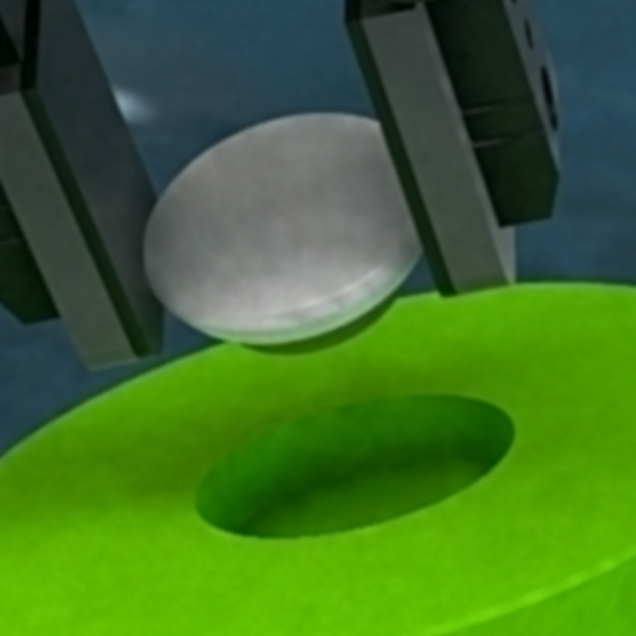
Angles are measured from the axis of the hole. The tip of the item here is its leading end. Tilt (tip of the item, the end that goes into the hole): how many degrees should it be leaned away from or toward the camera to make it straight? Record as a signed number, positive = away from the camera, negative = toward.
-22°
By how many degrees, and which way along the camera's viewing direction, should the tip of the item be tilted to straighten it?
22° toward the camera
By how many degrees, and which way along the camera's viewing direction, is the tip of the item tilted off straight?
22° away from the camera
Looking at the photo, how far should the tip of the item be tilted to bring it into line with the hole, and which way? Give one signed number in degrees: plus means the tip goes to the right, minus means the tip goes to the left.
-5°
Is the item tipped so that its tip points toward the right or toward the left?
Its tip points toward the right.
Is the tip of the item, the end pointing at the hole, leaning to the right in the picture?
Yes
